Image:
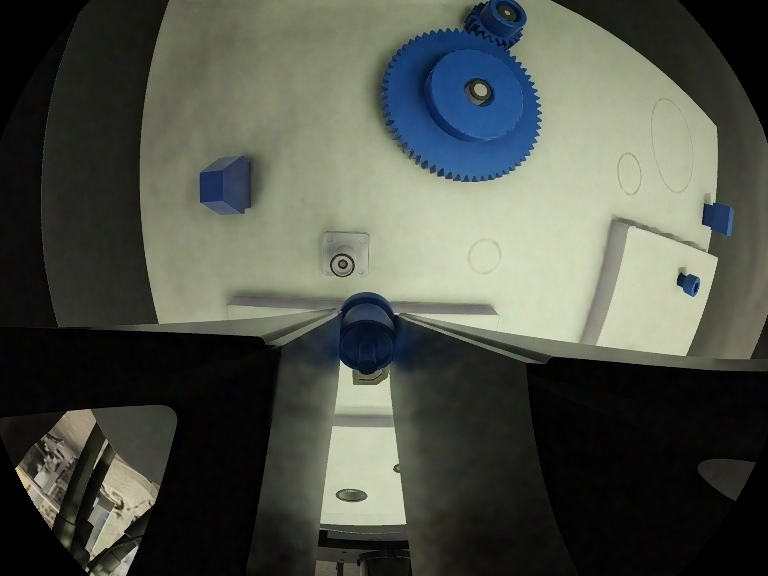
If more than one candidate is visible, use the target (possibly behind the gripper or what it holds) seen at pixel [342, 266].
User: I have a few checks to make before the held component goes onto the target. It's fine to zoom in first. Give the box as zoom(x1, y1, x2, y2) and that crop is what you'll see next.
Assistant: zoom(280, 210, 470, 400)
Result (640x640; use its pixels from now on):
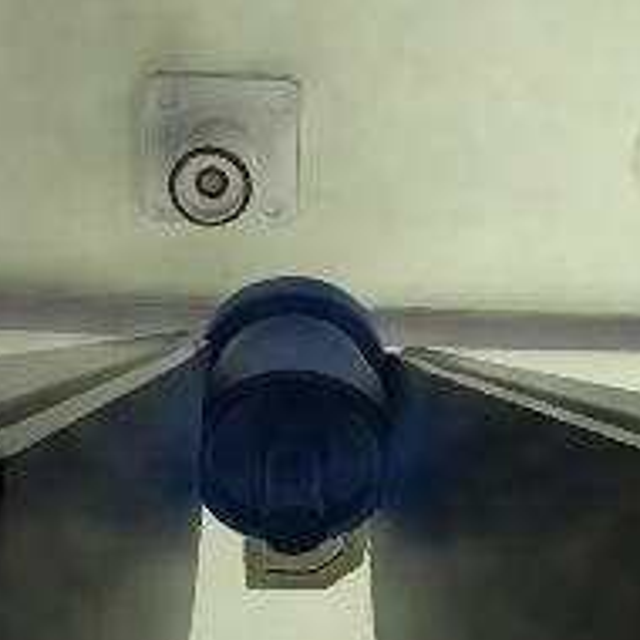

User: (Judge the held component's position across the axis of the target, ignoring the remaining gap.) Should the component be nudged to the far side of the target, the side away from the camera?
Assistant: No

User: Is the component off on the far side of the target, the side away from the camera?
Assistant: Yes

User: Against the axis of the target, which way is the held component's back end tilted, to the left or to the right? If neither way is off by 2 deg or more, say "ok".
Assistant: ok

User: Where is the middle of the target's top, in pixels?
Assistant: (209, 188)

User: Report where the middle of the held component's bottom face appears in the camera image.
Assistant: (291, 360)

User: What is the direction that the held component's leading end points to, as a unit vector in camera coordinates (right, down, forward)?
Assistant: [-0.06, -0.35, 0.94]

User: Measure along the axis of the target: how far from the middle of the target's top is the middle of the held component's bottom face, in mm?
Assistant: 24.2 mm

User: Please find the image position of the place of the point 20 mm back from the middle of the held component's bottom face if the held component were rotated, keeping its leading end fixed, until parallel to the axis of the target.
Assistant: (292, 507)

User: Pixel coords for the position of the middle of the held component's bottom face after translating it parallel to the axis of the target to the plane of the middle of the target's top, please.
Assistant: (290, 255)
